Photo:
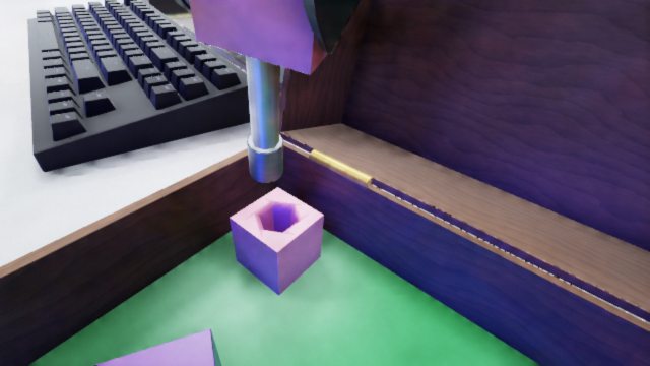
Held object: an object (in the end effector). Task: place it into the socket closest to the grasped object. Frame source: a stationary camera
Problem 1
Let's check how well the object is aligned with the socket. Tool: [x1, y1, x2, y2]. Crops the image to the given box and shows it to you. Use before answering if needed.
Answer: [90, 20, 380, 310]
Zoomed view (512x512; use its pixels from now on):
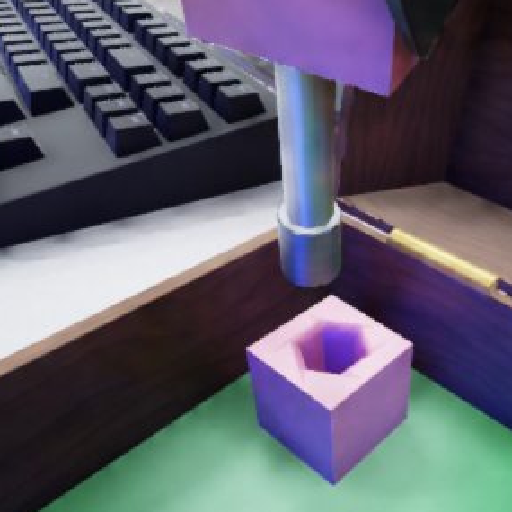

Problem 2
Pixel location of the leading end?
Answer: x=311, y=266

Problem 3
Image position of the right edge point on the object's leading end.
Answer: x=340, y=266

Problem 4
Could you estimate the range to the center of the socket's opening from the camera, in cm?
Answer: 12.7 cm

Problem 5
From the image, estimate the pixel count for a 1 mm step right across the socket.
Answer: 4.6

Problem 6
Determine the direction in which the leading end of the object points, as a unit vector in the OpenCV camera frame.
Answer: [-0.12, 0.66, 0.74]

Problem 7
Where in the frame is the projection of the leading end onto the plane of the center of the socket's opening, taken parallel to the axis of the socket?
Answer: x=316, y=345

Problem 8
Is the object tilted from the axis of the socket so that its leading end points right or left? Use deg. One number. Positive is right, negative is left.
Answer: -1.4

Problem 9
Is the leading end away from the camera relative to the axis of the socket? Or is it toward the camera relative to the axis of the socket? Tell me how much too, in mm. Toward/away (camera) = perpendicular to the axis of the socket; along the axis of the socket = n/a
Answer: Away, 1 mm

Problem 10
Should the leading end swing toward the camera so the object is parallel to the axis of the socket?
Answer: Yes

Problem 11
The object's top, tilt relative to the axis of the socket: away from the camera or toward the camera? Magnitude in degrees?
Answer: Toward, 11.0°

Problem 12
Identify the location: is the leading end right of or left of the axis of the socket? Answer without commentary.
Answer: Left

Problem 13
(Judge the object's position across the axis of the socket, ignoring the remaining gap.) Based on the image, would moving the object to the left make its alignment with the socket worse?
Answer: Yes
